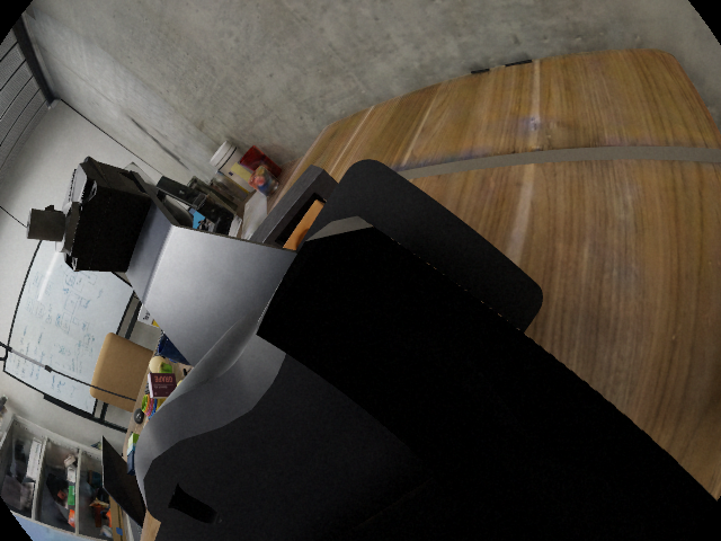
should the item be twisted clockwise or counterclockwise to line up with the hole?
clockwise
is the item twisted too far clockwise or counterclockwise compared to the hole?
counterclockwise
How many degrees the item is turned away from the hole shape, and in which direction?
8° counterclockwise
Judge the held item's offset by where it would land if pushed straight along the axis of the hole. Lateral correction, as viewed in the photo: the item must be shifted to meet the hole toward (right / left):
Right
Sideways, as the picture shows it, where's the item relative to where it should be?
Too far left
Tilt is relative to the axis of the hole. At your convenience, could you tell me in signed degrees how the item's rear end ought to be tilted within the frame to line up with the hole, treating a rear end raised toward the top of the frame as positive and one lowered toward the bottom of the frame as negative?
+5°
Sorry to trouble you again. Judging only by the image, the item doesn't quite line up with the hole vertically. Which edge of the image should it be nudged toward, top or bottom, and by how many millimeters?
Bottom, 3 mm
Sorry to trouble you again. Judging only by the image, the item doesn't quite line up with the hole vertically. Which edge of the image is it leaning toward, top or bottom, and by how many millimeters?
Top, 3 mm
